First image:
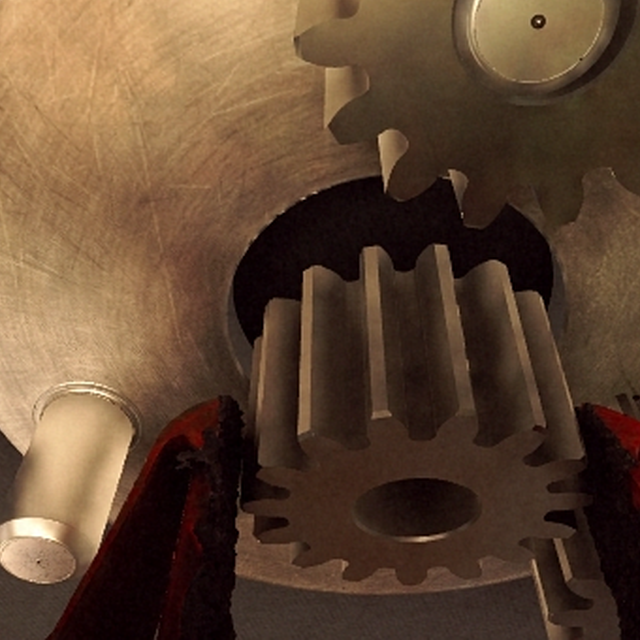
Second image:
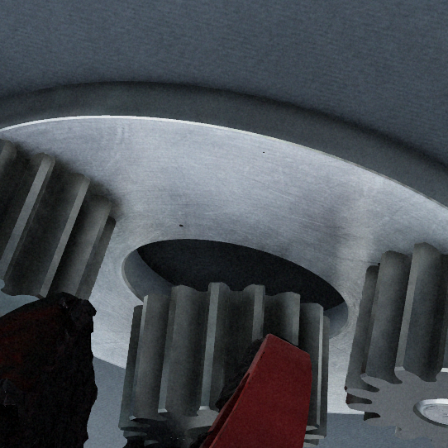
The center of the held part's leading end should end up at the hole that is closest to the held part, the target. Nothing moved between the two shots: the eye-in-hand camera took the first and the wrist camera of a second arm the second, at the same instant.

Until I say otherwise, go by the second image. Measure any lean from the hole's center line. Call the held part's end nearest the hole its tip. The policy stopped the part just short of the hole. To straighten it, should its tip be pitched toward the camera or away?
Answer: Its tip should be pitched away from the camera.
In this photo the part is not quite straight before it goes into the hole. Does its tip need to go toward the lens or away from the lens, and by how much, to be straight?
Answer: Away from the lens, 3°
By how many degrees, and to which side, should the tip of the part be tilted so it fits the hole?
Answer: 10° to the right
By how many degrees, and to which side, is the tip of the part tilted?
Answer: 10° to the left
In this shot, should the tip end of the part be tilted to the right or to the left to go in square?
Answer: It should be tilted to the right.
